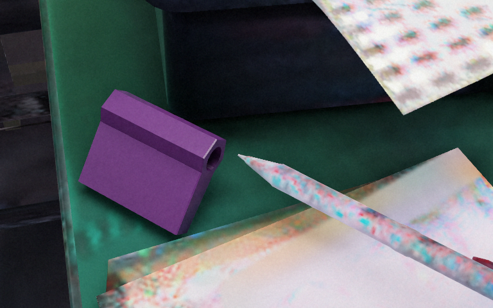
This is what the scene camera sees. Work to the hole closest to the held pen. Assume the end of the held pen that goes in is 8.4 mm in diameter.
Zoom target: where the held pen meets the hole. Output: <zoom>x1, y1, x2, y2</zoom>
<zoom>180, 60, 310, 190</zoom>
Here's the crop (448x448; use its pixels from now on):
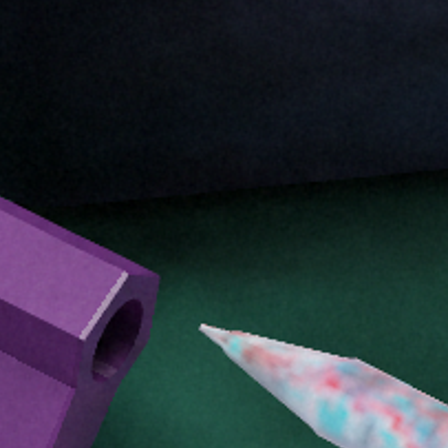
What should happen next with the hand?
Shift the held pen 5.0 mm toward the bottom of the picture and 1.2 mm away from the viewer. Then slide it straight in.
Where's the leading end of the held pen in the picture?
(201, 327)
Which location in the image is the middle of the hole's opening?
(117, 340)
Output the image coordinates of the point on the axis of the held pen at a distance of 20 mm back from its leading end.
(372, 414)
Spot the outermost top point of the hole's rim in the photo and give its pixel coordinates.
(138, 298)
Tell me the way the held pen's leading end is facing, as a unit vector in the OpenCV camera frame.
[-0.85, -0.43, 0.32]
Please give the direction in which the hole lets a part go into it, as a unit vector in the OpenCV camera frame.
[-0.85, -0.42, 0.33]
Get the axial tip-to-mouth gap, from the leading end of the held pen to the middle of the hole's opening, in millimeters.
7.9 mm
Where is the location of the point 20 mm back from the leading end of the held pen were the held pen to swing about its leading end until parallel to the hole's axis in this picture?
(373, 412)
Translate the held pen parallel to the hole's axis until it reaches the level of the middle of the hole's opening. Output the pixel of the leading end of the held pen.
(135, 294)
